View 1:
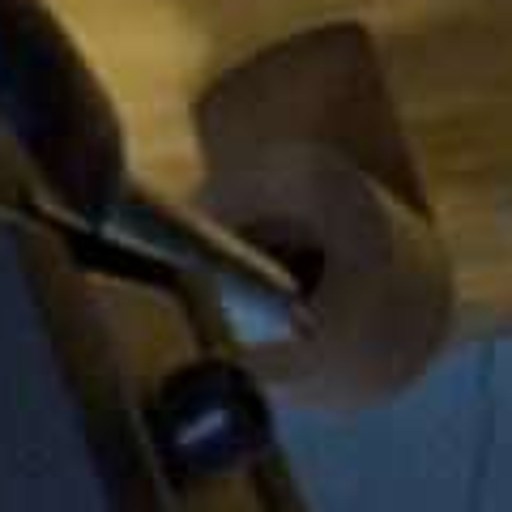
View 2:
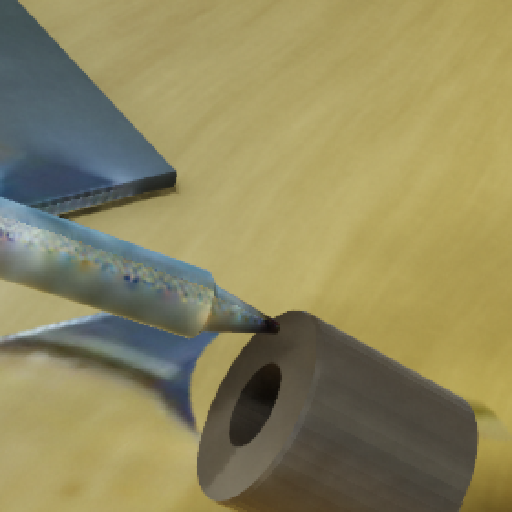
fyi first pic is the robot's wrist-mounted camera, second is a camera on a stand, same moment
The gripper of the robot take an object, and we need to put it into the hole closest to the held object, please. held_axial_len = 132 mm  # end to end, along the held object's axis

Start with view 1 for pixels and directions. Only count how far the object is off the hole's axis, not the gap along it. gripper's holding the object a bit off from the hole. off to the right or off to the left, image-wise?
to the right
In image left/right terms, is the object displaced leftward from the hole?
No
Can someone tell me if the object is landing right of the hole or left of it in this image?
It's landing right of it.
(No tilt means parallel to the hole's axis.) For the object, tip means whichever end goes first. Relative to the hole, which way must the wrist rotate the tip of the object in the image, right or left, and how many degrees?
Left, 9 degrees
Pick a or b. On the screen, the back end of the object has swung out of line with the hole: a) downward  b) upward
b
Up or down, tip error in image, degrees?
Down 7°
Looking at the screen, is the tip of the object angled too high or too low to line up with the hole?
Too low
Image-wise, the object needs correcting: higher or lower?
Higher
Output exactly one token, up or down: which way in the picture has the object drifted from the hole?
down
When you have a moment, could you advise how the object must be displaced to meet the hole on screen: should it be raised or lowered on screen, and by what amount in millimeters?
Raised, 7.4 mm
